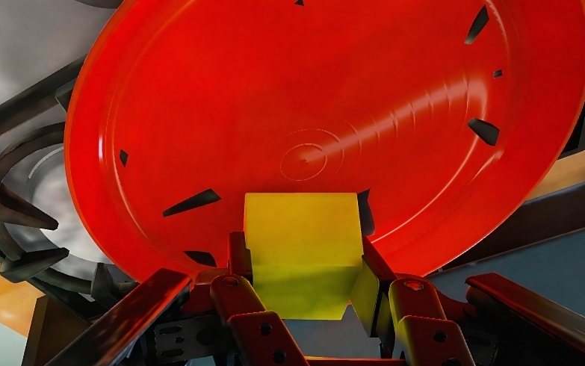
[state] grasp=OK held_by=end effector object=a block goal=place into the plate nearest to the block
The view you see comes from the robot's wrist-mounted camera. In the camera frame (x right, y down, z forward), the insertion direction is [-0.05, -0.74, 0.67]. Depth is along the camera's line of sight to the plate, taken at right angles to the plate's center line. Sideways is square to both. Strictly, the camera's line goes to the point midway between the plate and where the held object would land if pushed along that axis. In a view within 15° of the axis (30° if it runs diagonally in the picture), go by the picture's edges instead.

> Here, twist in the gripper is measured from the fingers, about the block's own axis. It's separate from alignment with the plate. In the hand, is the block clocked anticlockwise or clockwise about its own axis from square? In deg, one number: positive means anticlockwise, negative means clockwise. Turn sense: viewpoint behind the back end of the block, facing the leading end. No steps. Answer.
-0.4
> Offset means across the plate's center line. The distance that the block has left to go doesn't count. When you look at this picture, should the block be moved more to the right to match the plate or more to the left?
right
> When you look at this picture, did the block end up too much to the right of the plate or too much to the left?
left
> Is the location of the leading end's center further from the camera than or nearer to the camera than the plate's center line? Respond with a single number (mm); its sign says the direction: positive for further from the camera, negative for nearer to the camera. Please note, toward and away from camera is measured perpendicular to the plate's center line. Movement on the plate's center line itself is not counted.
+11.9
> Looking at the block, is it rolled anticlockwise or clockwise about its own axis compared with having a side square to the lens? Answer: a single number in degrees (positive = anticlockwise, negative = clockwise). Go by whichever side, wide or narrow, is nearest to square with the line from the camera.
-11.5
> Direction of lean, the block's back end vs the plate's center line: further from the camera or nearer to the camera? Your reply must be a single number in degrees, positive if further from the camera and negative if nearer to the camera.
+1.1
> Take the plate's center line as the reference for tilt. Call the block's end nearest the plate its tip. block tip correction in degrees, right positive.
-6.4
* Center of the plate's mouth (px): [311, 188]
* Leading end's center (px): [293, 227]
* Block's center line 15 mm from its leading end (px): [297, 257]
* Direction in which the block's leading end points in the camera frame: [0.04, -0.78, 0.62]
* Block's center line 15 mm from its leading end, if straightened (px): [301, 256]
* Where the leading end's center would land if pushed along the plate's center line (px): [290, 216]
